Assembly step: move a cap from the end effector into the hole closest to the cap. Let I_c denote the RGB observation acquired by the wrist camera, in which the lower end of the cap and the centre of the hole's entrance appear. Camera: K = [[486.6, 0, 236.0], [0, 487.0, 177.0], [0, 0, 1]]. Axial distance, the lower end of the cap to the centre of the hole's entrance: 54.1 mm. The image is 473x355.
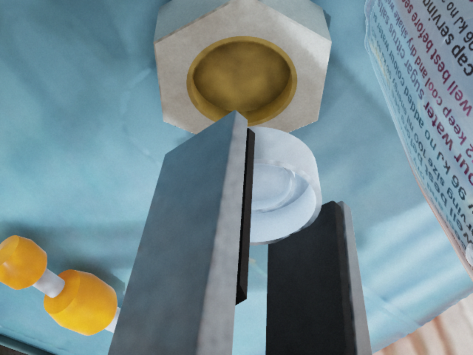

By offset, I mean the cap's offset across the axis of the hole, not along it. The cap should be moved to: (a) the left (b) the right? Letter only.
a

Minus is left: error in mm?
2 mm

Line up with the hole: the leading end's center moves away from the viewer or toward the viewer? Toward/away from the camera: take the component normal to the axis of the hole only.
away

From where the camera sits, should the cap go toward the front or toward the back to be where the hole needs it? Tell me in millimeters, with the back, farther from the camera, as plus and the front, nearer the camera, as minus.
+11 mm

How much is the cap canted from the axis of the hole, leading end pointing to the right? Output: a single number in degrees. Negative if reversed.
1

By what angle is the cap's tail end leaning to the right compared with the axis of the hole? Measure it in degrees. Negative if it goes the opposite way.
-1

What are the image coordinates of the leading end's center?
(253, 171)

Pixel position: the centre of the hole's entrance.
(241, 85)

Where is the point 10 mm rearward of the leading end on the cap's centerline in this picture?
(254, 200)

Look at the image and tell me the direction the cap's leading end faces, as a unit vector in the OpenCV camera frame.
[-0.01, -0.73, 0.68]

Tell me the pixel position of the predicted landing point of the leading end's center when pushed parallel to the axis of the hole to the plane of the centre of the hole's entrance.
(245, 58)
